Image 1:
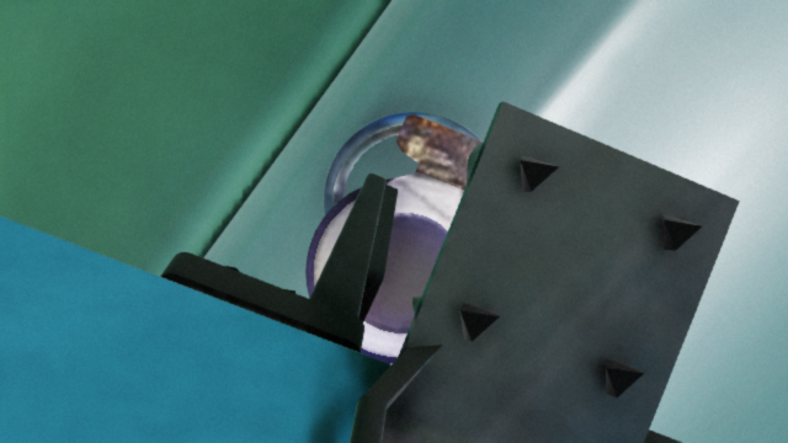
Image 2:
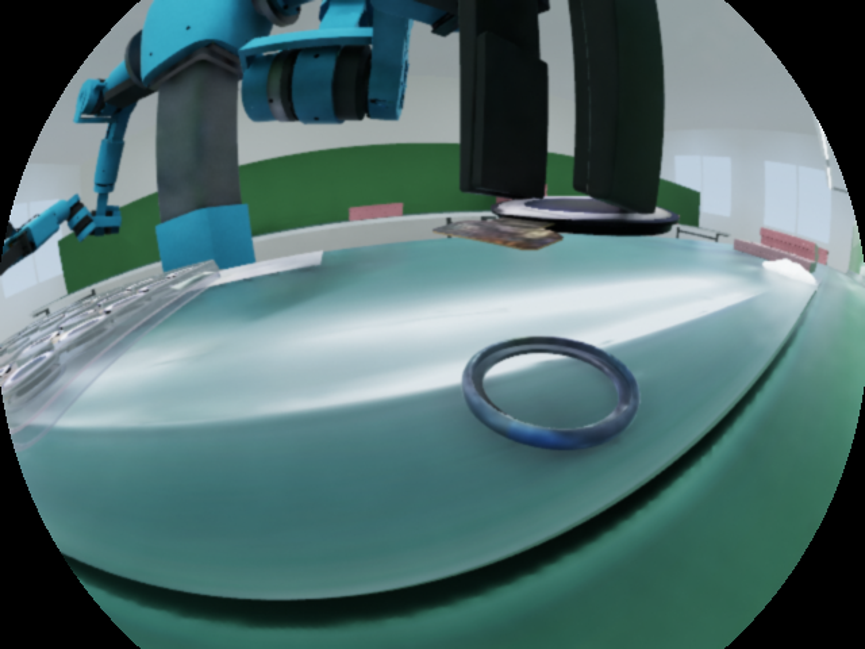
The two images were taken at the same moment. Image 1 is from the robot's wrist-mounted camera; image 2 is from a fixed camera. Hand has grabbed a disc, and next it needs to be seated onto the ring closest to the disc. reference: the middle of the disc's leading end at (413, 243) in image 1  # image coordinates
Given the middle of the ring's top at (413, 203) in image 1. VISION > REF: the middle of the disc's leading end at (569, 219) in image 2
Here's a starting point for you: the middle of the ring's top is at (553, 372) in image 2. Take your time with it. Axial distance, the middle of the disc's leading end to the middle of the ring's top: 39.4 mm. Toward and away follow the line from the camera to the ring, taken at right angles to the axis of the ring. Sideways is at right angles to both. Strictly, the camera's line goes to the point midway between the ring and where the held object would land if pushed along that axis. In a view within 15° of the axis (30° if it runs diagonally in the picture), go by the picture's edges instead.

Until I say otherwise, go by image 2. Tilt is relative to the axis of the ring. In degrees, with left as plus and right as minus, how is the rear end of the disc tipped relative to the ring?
+2.0°
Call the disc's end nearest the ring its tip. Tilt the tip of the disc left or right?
Left
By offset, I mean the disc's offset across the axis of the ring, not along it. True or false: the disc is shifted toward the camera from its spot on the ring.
True
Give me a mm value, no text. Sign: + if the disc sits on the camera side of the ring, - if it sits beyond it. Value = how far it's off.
4.1
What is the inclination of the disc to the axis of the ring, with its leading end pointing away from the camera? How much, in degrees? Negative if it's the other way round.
+7.3
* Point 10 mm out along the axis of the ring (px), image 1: (414, 216)
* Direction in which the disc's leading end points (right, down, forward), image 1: [-0.02, -0.22, 0.98]
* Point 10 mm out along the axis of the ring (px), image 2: (558, 338)
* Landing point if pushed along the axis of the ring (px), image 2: (554, 380)
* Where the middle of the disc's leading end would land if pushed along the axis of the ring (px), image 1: (409, 190)
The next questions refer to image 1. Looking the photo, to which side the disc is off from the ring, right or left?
Left
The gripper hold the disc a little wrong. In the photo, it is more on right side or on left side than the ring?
Left side
